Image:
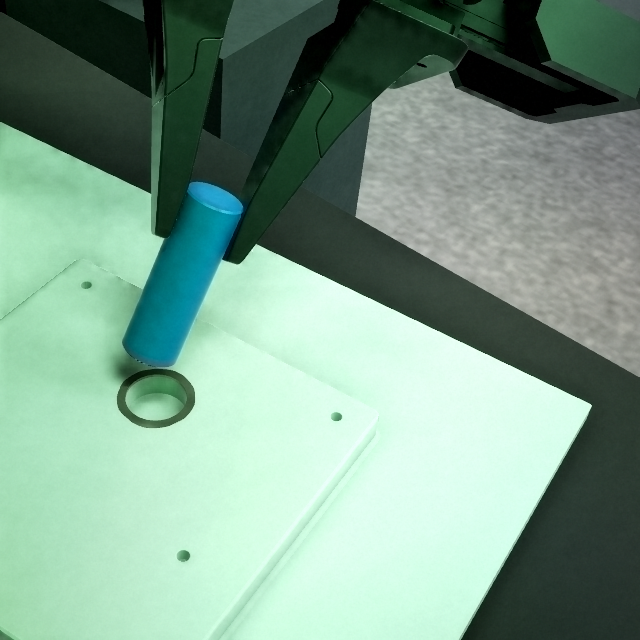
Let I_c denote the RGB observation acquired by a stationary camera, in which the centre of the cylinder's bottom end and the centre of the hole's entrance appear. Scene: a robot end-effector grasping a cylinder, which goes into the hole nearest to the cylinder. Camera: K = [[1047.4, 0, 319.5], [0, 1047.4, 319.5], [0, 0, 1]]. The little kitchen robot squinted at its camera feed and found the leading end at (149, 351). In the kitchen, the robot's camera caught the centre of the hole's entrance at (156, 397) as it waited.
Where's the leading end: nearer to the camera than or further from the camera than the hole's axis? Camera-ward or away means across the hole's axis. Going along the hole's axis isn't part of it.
further
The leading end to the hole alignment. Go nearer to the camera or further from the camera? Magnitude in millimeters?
nearer, 6.0 mm
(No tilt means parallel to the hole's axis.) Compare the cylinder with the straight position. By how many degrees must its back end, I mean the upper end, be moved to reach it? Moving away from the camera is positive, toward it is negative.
-14.7°
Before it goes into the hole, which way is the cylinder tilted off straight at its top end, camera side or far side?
Far side
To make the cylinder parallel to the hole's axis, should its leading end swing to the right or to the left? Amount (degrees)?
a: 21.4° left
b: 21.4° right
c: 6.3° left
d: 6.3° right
b
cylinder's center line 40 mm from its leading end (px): (202, 228)
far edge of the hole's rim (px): (155, 374)
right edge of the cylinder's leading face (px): (176, 359)
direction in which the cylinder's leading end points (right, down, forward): [-0.41, 0.82, 0.40]
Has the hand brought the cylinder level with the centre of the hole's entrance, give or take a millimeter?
no
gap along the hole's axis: 12.3 mm
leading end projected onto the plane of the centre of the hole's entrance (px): (150, 381)
